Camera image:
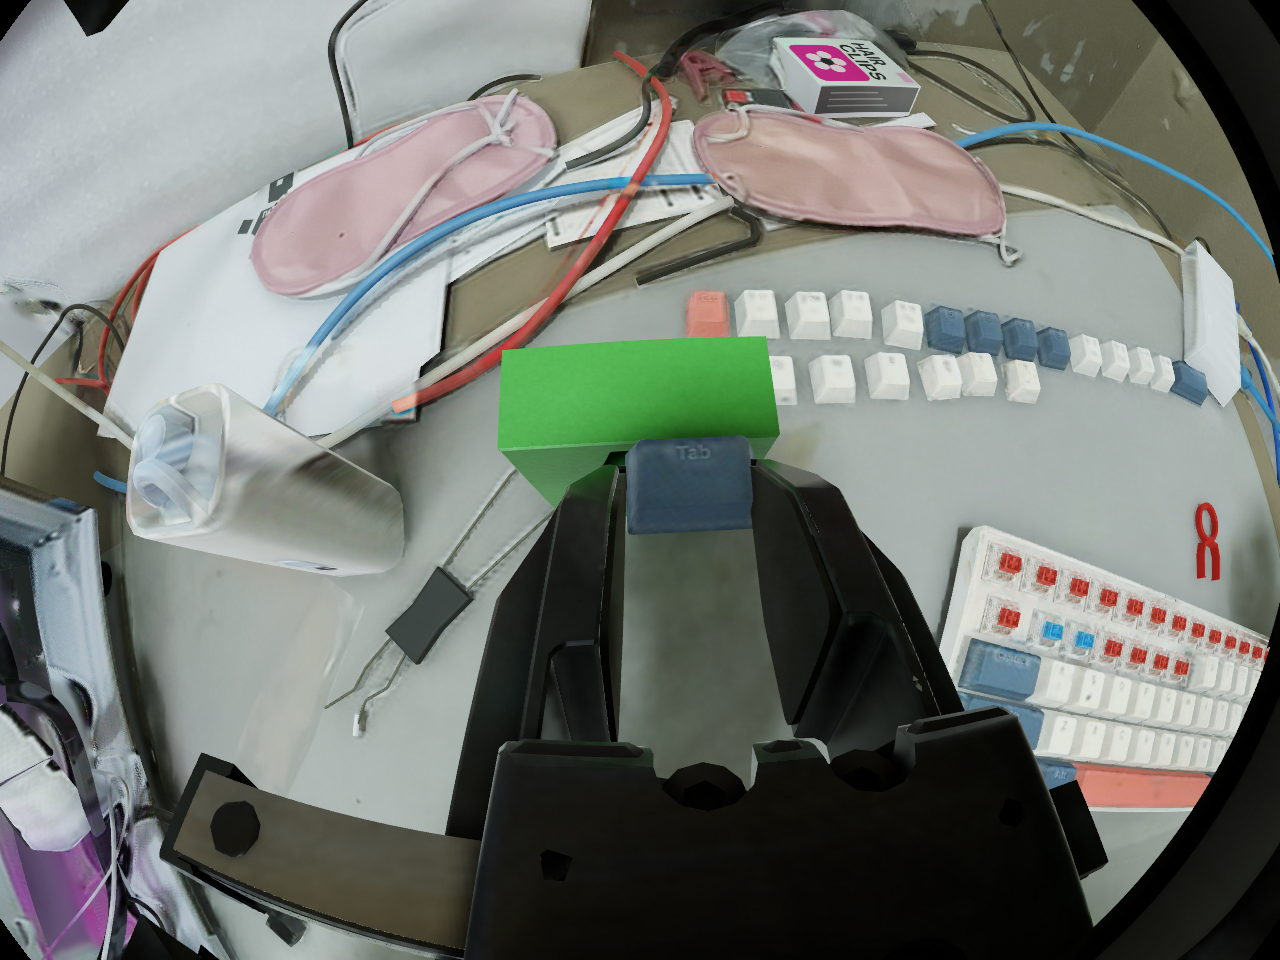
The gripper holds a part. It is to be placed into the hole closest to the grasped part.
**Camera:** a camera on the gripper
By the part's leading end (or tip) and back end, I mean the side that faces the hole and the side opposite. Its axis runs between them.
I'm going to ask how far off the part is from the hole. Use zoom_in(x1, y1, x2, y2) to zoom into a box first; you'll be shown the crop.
zoom_in(510, 300, 900, 690)
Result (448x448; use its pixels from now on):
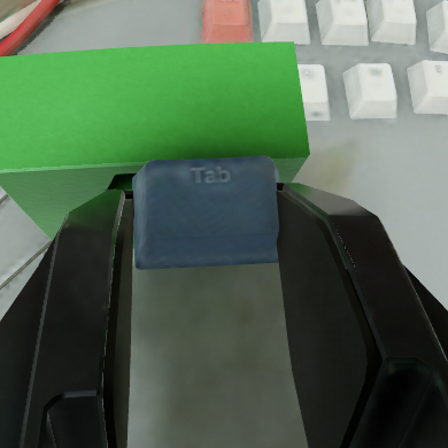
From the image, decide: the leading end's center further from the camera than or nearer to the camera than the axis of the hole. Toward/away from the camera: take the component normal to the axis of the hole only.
nearer
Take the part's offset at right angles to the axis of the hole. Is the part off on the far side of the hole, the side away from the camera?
No
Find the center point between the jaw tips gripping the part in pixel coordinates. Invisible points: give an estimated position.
[209, 197]
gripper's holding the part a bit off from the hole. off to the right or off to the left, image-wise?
to the right
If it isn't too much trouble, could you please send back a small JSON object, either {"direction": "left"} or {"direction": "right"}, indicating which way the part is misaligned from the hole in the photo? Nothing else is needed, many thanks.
{"direction": "right"}
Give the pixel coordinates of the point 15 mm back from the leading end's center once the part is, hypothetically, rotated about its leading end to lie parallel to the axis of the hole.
[213, 244]
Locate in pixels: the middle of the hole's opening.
[178, 180]
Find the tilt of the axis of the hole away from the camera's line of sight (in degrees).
73°
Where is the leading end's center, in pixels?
[207, 162]
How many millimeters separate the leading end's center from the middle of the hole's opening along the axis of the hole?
1.1 mm
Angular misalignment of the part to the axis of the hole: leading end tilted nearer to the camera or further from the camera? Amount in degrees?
further, 4°
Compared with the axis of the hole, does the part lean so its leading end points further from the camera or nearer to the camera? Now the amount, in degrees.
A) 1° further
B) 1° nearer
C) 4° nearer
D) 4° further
D
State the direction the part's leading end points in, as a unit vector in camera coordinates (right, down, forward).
[-0.04, -0.95, 0.31]
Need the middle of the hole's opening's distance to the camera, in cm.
12.5 cm
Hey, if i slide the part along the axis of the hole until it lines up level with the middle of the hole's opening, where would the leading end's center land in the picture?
[207, 156]
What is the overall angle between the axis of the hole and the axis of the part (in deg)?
4°
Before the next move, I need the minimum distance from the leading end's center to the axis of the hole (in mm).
14.7 mm
